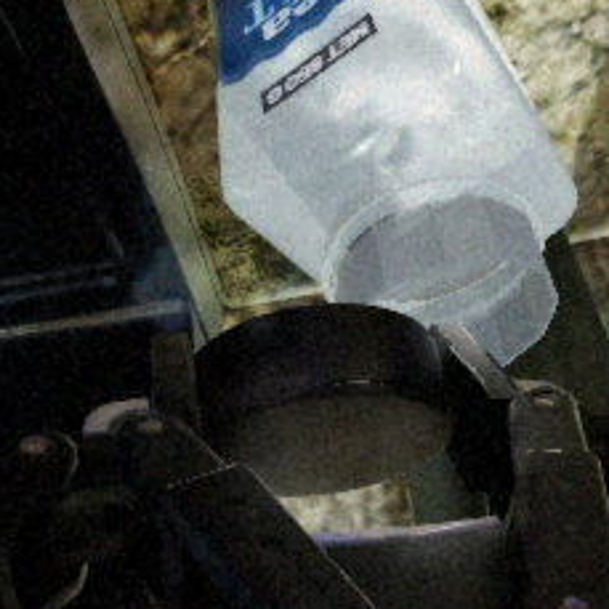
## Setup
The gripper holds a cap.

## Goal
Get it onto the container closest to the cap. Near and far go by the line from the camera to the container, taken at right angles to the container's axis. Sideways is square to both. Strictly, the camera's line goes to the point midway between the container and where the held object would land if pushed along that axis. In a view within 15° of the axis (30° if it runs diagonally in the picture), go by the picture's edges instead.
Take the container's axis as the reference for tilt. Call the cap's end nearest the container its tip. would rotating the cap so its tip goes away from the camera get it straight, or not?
yes
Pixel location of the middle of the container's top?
[453, 328]
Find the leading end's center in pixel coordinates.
[312, 372]
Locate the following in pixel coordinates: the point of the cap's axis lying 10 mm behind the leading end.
[317, 414]
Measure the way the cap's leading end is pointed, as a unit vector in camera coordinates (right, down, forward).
[0.02, -0.78, 0.62]
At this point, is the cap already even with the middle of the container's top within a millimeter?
No
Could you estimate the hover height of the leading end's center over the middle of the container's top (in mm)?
5.4
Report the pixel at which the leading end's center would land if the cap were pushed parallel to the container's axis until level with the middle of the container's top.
[310, 351]
